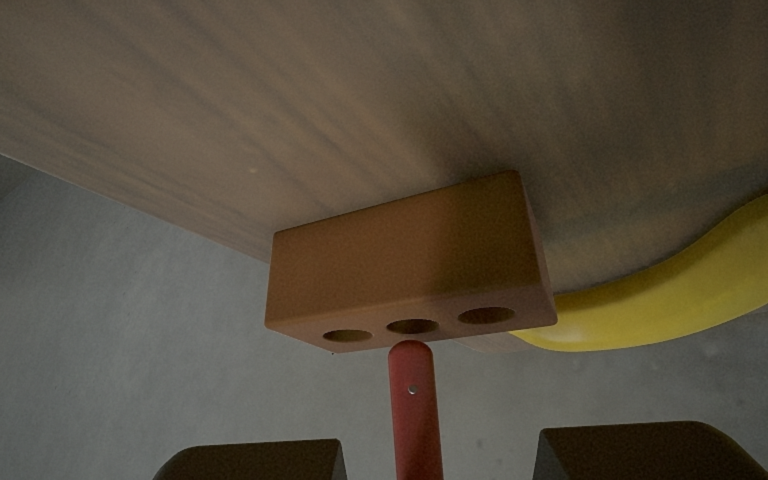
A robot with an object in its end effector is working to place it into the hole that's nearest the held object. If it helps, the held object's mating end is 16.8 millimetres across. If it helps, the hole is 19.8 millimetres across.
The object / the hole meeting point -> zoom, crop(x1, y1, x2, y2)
crop(310, 280, 510, 480)
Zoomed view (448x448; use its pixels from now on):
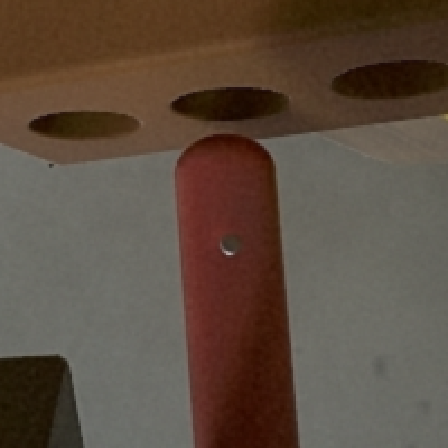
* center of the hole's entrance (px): (230, 104)
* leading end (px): (222, 137)
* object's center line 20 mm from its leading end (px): (232, 263)
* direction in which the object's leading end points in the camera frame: [-0.05, -0.88, 0.47]
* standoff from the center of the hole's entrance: 5.1 mm
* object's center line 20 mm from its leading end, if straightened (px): (230, 263)
